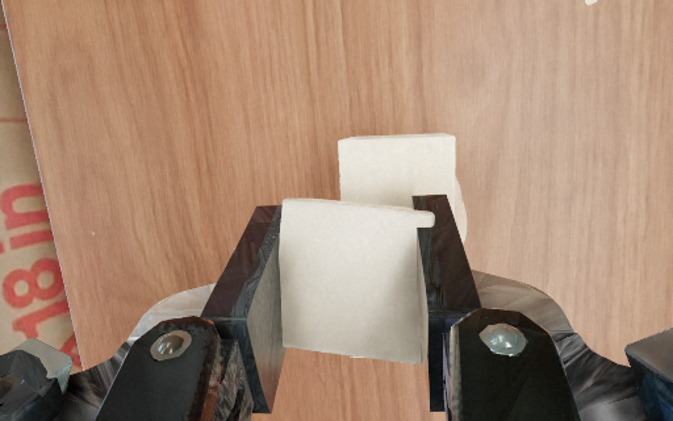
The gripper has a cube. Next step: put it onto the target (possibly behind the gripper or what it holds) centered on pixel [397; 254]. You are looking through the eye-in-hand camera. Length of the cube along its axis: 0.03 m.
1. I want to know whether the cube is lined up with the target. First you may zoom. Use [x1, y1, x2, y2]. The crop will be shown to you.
[140, 51, 510, 421]
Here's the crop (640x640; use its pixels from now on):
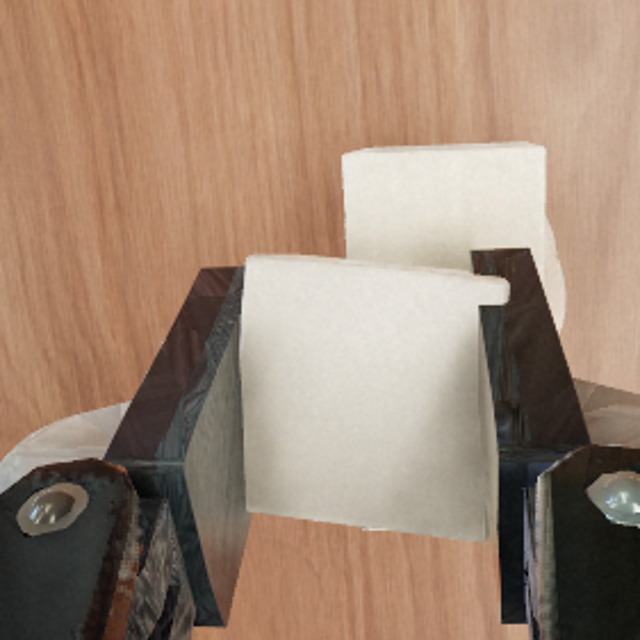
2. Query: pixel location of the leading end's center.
(384, 358)
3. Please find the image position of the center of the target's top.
(445, 352)
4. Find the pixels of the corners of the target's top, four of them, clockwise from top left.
(340, 153), (547, 144), (544, 538), (357, 532)
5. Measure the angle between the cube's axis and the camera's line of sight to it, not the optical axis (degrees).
8°
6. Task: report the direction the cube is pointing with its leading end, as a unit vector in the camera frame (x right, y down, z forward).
[0.12, -0.02, 0.99]
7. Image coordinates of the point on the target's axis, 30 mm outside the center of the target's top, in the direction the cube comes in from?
(445, 432)
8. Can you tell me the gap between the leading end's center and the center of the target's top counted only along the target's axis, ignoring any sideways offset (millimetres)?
5 mm
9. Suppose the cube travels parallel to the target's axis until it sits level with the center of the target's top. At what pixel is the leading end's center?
(386, 349)
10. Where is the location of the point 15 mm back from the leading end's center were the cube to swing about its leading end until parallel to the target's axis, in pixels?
(374, 395)
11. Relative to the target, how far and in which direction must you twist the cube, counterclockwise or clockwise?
Twist it 7° counterclockwise.
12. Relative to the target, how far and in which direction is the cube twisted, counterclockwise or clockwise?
It's twisted 7° clockwise.
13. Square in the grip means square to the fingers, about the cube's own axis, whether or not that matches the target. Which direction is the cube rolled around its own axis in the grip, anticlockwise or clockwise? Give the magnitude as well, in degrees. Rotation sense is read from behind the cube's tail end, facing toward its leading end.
clockwise, 8°
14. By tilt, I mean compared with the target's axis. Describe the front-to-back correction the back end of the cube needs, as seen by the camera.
Leaning away from the camera
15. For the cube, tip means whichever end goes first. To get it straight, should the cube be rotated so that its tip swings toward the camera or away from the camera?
Toward the camera
